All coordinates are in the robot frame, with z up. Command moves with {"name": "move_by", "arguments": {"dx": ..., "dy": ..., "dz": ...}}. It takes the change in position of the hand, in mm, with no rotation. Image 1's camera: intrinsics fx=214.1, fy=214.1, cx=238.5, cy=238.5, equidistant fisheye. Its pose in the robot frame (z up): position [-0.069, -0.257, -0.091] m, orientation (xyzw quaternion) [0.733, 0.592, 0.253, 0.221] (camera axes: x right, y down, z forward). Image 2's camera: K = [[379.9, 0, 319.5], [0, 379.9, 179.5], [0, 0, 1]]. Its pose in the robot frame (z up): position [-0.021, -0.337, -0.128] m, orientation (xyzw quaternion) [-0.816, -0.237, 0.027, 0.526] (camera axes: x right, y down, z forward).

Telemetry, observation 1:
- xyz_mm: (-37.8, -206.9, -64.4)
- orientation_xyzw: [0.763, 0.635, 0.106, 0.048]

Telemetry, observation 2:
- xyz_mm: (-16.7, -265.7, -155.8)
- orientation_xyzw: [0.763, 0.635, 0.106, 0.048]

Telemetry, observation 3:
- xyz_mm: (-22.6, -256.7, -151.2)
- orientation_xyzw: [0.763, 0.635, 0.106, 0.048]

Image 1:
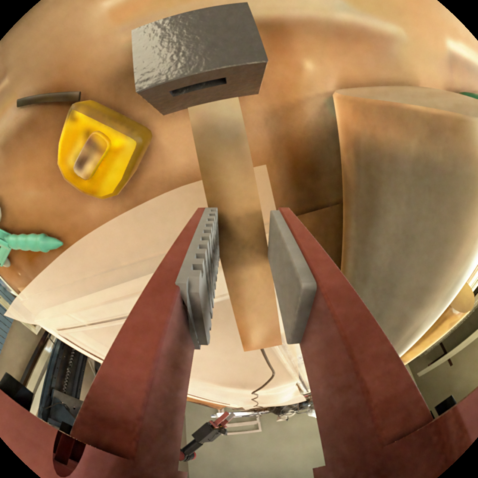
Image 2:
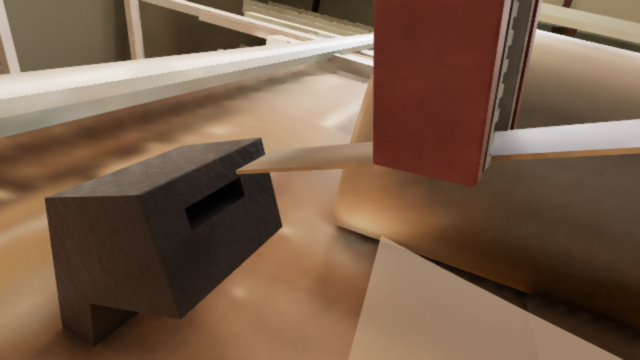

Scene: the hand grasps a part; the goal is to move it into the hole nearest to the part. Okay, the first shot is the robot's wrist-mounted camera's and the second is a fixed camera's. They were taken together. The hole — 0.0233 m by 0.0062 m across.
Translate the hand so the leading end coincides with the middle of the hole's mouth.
{"name": "move_by", "arguments": {"dx": -7.7, "dy": -4.5, "dz": -14.0}}
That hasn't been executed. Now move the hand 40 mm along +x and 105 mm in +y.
{"name": "move_by", "arguments": {"dx": 40.0, "dy": 105.0, "dz": 0.0}}
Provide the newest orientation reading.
[0.763, 0.635, 0.106, 0.048]
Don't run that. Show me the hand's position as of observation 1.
(-37.8, -206.9, -64.4)
